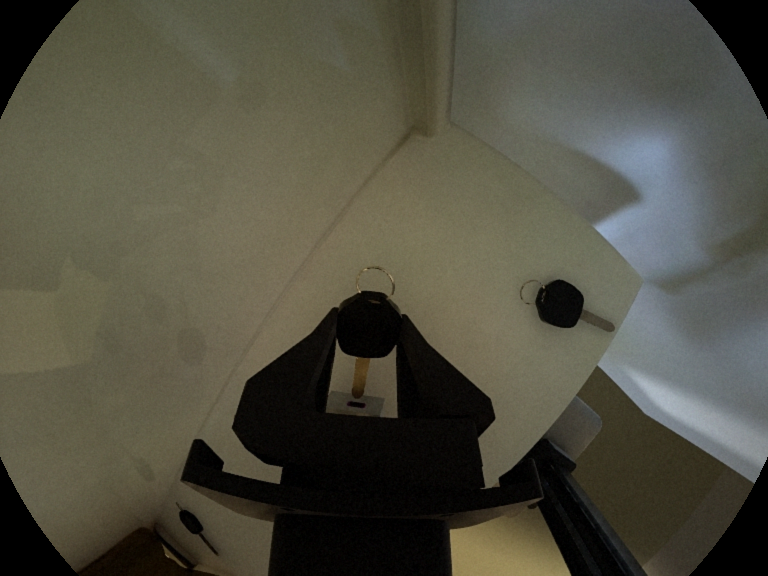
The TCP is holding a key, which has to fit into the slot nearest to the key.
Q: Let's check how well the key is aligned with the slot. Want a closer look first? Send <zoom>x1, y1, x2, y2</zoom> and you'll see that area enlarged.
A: <zoom>300, 350, 400, 450</zoom>
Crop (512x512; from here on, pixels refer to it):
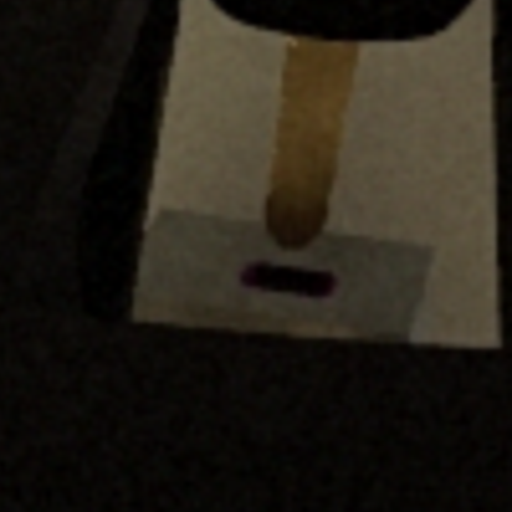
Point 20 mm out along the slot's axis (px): (284, 151)
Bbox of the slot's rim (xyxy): [247, 265, 327, 294]
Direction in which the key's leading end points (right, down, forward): [-0.16, 0.87, 0.46]

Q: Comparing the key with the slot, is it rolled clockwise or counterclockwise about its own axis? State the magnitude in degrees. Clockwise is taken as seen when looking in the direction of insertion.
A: Hard to tell from this view: probably between 3° clockwise and 28° counterclockwise. A closer look or another angle would help.
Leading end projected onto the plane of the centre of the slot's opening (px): (291, 268)

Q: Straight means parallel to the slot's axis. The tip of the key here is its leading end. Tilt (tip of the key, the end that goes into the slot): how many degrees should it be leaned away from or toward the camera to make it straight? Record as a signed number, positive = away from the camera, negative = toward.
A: -12°

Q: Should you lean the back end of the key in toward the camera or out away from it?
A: away
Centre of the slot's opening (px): (287, 279)
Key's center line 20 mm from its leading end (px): (308, 136)
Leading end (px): (290, 244)

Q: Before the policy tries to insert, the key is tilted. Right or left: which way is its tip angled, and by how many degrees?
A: Left, 7 degrees

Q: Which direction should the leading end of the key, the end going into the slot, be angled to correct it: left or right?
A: right
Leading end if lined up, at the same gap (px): (287, 255)
